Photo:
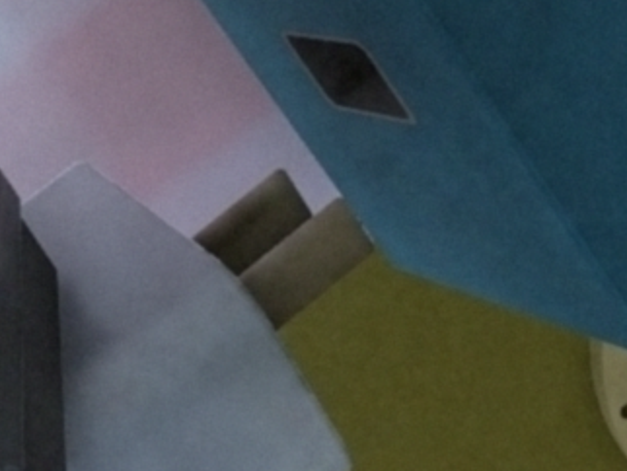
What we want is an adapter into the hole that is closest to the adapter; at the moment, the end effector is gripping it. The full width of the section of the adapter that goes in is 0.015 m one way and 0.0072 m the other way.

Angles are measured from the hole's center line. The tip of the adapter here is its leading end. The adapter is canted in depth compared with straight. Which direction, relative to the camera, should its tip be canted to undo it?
Away from the camera
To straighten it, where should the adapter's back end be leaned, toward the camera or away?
It should be leaned toward the camera.
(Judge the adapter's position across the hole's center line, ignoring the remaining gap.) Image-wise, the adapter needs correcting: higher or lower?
Higher
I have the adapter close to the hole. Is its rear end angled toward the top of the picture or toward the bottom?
Top
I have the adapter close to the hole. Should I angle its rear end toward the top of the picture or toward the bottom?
Bottom
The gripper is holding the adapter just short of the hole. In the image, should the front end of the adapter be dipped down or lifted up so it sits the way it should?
up
